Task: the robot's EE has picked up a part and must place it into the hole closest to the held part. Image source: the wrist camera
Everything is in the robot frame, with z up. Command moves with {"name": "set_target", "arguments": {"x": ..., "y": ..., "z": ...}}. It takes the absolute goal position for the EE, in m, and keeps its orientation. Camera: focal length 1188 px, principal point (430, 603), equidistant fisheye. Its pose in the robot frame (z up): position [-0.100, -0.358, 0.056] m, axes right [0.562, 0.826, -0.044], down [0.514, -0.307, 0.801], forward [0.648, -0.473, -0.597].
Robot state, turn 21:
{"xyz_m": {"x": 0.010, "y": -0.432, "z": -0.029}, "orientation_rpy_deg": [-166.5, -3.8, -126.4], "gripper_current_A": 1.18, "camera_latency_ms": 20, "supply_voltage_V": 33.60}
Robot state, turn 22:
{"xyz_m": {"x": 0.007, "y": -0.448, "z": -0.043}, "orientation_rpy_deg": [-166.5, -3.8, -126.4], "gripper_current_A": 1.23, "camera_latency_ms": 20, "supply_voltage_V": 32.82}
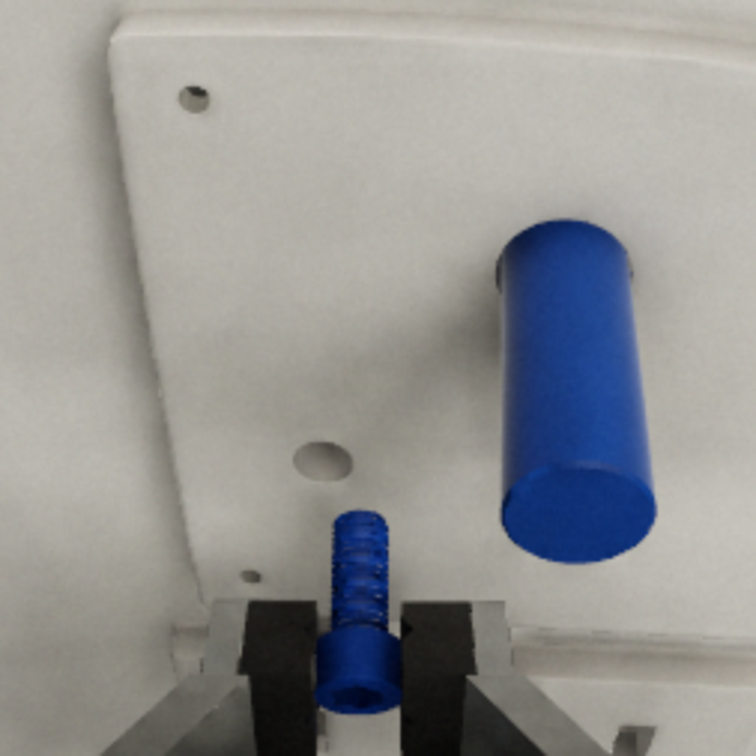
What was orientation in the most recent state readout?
[-166.5, -3.8, -126.4]
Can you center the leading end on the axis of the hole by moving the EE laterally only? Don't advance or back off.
{"name": "set_target", "arguments": {"x": 0.000, "y": -0.450, "z": -0.043}}
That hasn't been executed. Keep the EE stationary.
{"name": "set_target", "arguments": {"x": 0.007, "y": -0.448, "z": -0.043}}
